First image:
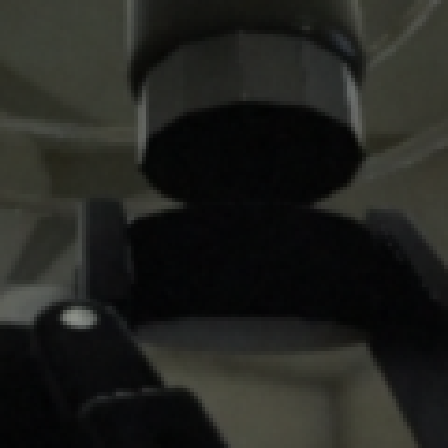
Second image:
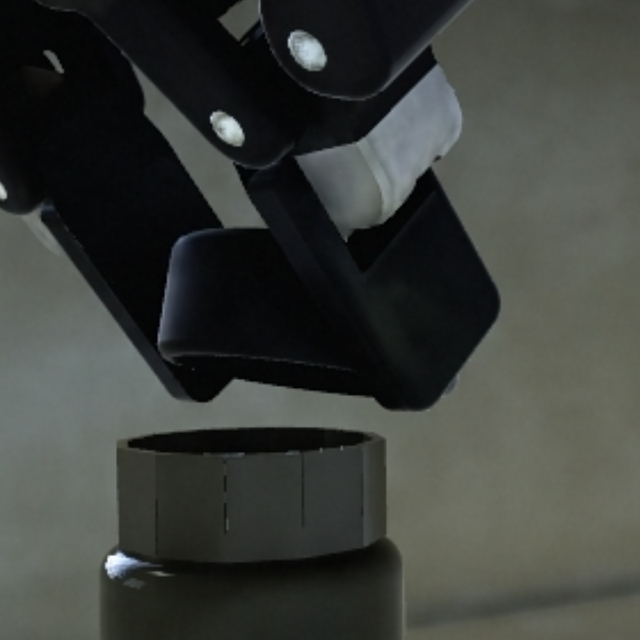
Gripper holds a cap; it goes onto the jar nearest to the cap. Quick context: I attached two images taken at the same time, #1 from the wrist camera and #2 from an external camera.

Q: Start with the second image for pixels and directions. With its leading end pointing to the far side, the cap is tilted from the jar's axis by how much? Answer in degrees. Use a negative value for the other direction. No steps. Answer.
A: -9
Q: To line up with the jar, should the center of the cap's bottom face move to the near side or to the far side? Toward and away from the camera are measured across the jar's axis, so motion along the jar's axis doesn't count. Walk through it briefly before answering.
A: The second image: leading end at (305, 378), jar at (249, 439)
The first image: leading end at (242, 233), jar at (250, 163)
Let g be the gap along the axis, d the offset away from the second image's camera, and s the offset to the right in the second image
s ≈ 8.0 mm
In the second image it looks 8.5 mm out along the axis: 0.99 g + 0.1 d = 8.5
In the first image it looks -2.2 mm across the axis (right is positive): 0.64 d - 0.77 s = -2.2
Solving: g = 8.0 mm, d = 6.2 mm
So: Near side
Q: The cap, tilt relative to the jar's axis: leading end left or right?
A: Left
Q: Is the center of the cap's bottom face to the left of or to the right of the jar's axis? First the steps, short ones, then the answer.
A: Leading end at (305, 378), jar at (249, 439)
Gap along the axis ≈ 7.9 mm
Pushed straight on, it lands at (306, 433)
Its miss has a component of 57.2 px right
Scale that way ≈ 7.13 px/mm
Offset = 57.2 / 7.13 = 8.0 mm
So: Right
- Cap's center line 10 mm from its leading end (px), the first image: (244, 293)
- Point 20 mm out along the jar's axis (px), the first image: (258, 275)
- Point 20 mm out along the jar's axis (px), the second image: (246, 294)
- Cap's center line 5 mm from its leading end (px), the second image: (310, 344)
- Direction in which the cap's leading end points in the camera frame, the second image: [-0.13, 0.99, -0.11]
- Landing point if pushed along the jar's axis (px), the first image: (239, 192)
